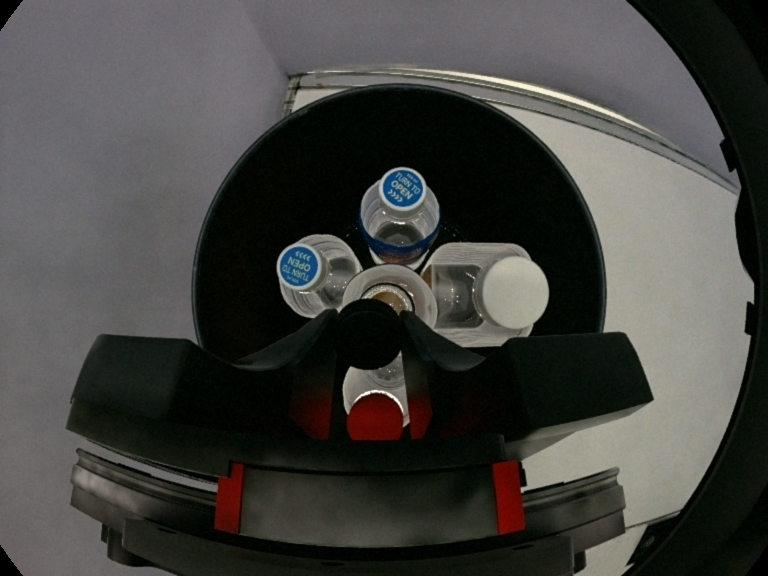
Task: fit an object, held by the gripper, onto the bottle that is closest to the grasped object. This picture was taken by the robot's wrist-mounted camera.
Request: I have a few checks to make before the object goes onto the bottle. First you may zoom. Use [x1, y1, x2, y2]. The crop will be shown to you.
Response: [310, 260, 450, 400]
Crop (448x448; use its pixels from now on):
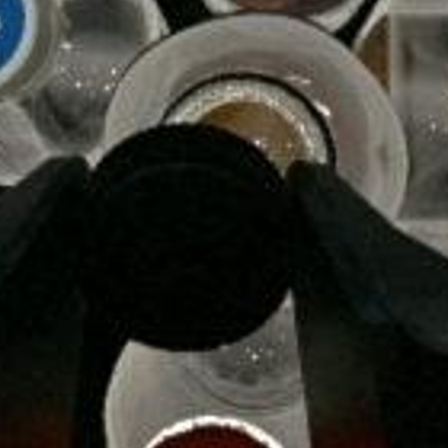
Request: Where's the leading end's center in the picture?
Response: [185, 222]
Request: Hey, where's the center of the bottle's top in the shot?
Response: [237, 169]
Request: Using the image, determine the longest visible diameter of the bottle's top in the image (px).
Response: 164
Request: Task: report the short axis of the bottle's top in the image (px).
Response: 160
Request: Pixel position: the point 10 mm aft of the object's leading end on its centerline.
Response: [184, 257]
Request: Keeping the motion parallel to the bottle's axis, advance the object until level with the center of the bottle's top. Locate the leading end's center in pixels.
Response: [195, 213]
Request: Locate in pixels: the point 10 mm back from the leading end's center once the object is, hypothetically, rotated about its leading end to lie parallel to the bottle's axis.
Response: [177, 229]
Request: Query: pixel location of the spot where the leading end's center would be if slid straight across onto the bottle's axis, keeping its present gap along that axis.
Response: [231, 173]
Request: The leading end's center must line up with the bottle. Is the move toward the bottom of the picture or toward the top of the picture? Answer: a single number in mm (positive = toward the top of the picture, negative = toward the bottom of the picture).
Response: 7
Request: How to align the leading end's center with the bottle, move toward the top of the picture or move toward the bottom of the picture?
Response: Up
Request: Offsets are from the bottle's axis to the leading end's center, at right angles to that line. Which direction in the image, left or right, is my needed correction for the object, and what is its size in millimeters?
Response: Right, 6 mm
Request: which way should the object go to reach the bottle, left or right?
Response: right
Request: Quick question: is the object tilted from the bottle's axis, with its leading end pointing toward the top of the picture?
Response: Yes
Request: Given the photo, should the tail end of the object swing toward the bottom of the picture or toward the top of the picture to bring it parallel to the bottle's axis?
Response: Up
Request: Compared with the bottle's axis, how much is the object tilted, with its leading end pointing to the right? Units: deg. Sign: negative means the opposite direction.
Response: -5
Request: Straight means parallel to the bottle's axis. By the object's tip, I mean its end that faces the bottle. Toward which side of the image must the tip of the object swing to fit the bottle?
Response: Right
